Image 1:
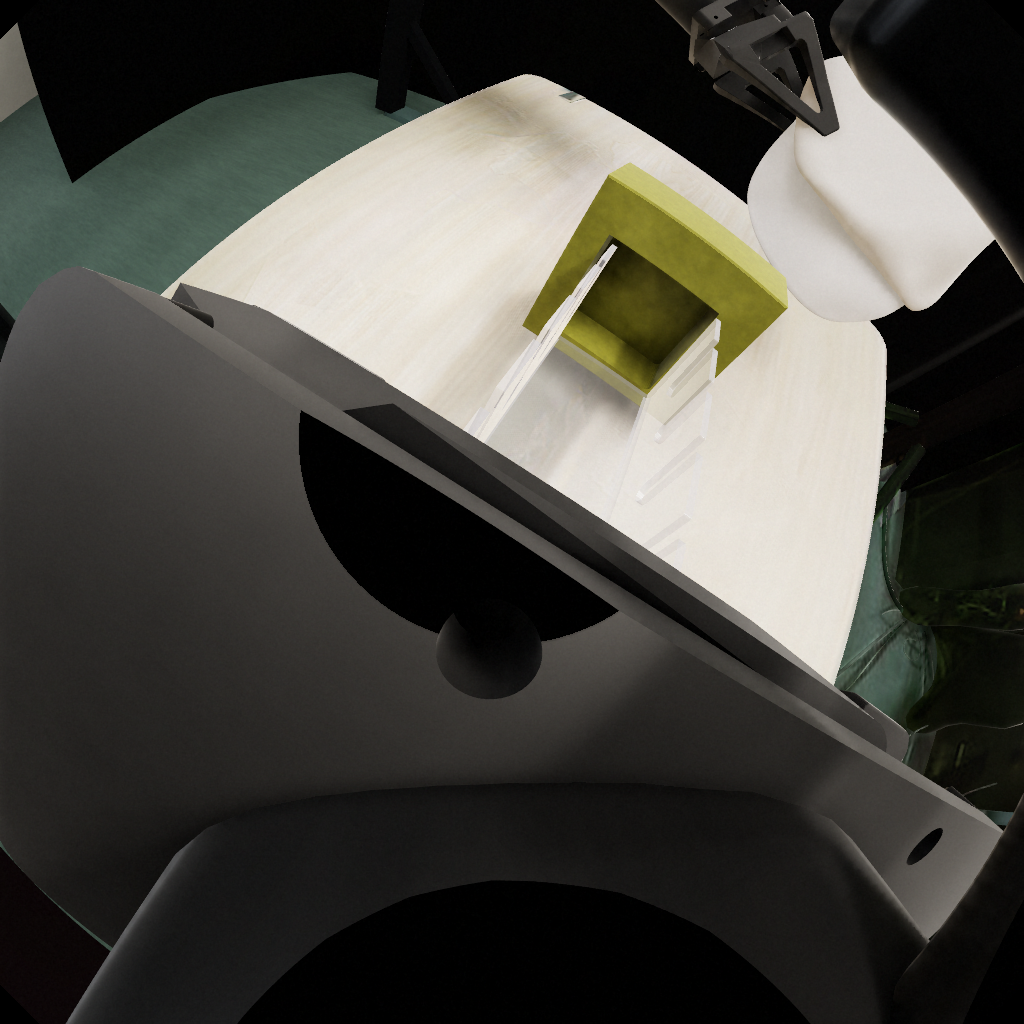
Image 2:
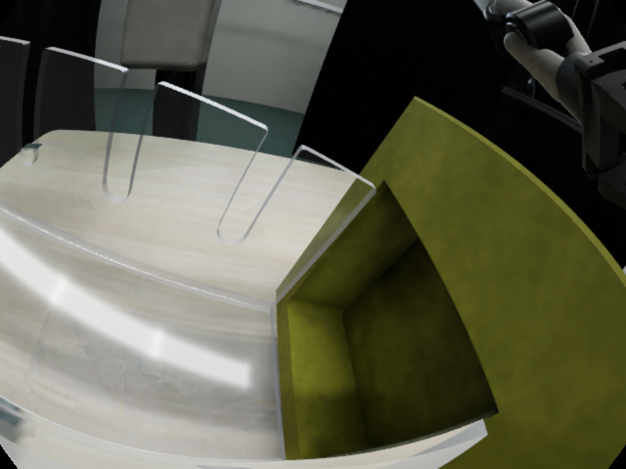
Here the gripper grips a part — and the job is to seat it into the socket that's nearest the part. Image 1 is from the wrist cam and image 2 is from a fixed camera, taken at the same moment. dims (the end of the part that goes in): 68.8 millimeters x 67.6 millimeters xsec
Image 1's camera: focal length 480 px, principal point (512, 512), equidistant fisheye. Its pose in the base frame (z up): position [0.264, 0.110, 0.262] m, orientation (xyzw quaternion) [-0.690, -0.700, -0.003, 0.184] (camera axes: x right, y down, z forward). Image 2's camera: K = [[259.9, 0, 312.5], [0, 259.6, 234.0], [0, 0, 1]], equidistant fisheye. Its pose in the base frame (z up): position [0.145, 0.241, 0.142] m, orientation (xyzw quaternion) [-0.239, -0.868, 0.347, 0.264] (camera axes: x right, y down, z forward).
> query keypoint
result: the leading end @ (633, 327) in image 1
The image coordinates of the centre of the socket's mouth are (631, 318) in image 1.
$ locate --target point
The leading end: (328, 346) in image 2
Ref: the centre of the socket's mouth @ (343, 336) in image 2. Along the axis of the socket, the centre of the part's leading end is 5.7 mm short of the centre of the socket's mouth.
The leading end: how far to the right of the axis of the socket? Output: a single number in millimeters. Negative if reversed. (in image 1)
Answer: 3.4
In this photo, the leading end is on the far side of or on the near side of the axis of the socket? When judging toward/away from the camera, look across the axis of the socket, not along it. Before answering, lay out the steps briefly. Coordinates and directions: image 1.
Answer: Image 1: leading end at (633, 327), socket at (631, 318)
Image 2: leading end at (328, 346), socket at (343, 336)
Let g be the gap along the axis, d the offset away from image 1's camera, and s the offset to the right in image 1
s ≈ 3.4 mm
In image 1 it looks 3.7 mm out along the axis: 0.5 g + 0.86 d - 0.01 s = 3.7
In image 2 it looks 3.9 mm out along the axis: 0.82 g + 0.46 d - 0.35 s = 3.9
Solving: g = 5.6 mm, d = 1.1 mm
Final answer: Far side
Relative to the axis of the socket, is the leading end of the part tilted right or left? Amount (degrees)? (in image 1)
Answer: Left, 2°
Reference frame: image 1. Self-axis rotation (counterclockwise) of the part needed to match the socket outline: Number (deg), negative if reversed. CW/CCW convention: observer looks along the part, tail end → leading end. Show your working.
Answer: Across its leading end, its midline runs from (581, 292) to (682, 362)
Matched to the socket, that would run from (581, 292) to (682, 362)
So it's rolled about 0°
Final answer: 0
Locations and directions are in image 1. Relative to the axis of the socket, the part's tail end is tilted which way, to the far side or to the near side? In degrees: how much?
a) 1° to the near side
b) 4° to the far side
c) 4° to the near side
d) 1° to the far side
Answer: c
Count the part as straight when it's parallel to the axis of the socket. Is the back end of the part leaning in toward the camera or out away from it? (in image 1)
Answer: toward
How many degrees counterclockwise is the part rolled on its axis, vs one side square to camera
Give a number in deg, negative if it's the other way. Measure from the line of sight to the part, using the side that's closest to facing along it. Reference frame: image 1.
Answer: -11
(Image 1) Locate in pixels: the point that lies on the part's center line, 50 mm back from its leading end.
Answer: (612, 371)
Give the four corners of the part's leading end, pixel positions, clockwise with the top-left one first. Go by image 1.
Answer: (612, 243), (720, 320), (648, 400), (553, 335)
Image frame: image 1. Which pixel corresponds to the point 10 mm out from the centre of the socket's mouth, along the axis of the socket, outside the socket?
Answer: (626, 326)
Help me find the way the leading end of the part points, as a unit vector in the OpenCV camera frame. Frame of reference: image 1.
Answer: [0.39, -0.71, 0.59]
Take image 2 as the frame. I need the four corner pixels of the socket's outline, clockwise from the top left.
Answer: (384, 179), (499, 412), (300, 459), (287, 301)
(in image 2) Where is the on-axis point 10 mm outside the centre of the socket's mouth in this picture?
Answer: (314, 332)
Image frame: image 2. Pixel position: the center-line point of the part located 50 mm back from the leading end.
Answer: (136, 303)
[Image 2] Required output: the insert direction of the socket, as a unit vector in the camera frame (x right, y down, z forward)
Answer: [0.87, 0.30, 0.40]
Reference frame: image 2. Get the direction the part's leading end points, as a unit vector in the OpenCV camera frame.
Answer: [0.83, 0.33, 0.45]
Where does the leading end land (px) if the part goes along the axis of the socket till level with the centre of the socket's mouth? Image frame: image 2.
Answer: (345, 347)
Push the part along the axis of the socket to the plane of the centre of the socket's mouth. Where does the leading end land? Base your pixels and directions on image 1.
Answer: (635, 322)
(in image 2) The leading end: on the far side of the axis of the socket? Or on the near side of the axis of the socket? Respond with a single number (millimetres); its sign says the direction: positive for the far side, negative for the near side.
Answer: -1.2
